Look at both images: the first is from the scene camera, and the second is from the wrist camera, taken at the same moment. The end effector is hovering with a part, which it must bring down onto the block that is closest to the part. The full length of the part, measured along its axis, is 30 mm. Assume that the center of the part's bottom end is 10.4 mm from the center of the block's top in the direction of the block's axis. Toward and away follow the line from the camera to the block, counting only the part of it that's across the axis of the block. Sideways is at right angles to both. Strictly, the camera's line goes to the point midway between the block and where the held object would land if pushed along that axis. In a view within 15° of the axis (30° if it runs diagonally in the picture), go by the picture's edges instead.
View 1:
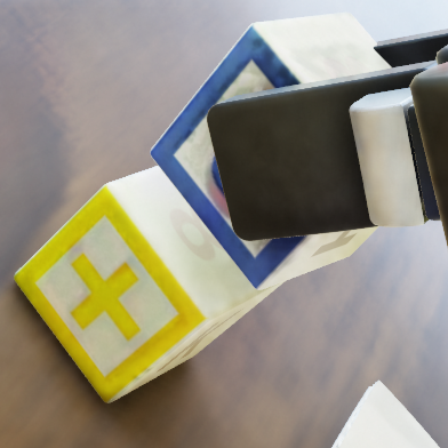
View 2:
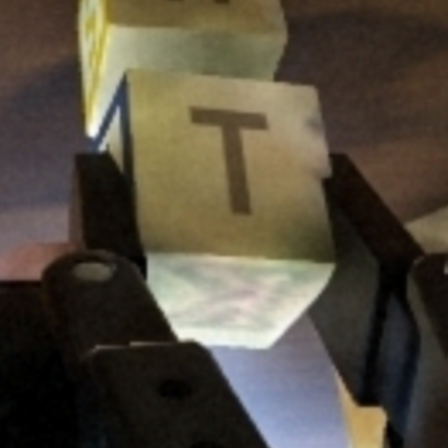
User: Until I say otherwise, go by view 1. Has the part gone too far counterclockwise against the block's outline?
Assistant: No
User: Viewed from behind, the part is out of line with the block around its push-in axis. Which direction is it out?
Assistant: Clockwise
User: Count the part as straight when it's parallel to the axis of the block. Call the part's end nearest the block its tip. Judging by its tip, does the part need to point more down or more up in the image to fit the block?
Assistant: up
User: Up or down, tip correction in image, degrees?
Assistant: Up 6°
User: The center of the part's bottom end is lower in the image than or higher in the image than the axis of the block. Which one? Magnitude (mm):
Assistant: lower, 2 mm
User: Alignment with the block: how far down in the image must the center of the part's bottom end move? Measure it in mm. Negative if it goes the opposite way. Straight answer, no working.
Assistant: -2
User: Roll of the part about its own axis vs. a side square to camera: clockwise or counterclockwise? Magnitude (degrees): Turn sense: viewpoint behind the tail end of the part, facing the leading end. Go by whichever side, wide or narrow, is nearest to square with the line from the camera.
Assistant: clockwise, 18 degrees
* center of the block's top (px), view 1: (203, 230)
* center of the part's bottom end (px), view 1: (250, 207)
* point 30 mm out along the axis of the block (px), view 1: (318, 125)
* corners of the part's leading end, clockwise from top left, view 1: (143, 152), (247, 130), (351, 259), (255, 294)
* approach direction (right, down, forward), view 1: [-0.62, 0.54, 0.57]
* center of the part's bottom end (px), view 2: (191, 129)
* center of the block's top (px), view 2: (182, 90)
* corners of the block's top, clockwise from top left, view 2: (107, 24), (292, 33), (248, 149), (85, 142)
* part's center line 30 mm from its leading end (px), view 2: (210, 301)
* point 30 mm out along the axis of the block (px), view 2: (202, 241)
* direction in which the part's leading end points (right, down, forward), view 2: [-0.01, -0.84, 0.54]
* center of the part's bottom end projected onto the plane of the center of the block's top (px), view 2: (185, 80)
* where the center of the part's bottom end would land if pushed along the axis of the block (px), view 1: (212, 241)
